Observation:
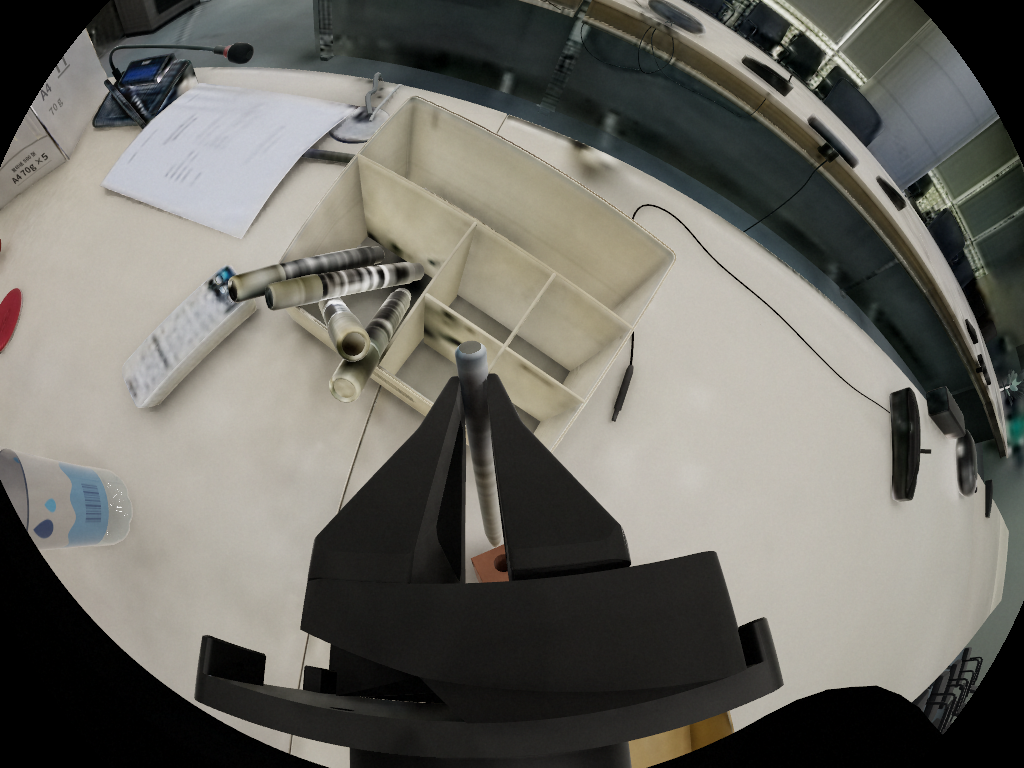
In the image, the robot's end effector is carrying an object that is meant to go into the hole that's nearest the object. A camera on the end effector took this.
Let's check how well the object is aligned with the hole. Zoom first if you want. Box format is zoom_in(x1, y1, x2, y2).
zoom_in(450, 500, 550, 600)
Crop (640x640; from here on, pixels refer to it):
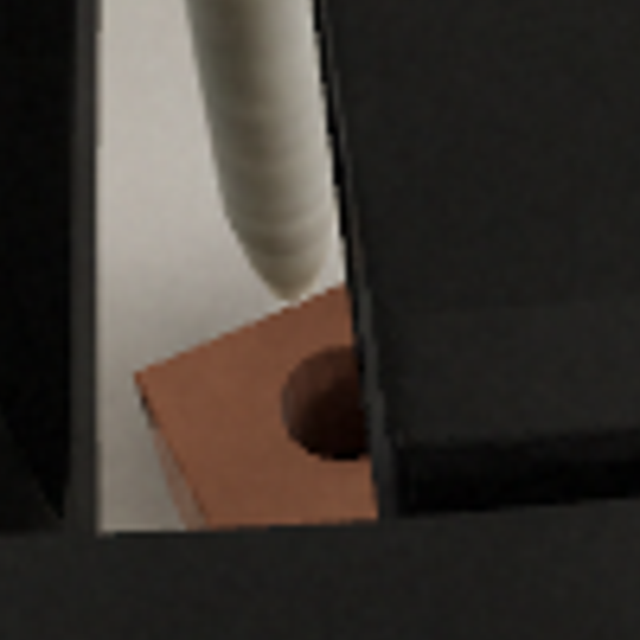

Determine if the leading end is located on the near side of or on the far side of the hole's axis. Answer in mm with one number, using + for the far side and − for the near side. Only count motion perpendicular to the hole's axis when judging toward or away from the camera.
-1.8

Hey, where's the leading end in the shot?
(291, 276)

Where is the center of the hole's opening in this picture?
(343, 403)

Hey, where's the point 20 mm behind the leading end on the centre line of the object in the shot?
(276, 175)

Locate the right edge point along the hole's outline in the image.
(406, 395)

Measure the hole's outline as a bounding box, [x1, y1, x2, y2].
[279, 346, 407, 461]

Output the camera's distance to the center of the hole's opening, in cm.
25.7 cm

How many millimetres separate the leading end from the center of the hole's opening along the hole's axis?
36.5 mm

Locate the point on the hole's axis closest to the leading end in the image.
(324, 254)

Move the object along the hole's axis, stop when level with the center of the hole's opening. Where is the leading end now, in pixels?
(314, 423)
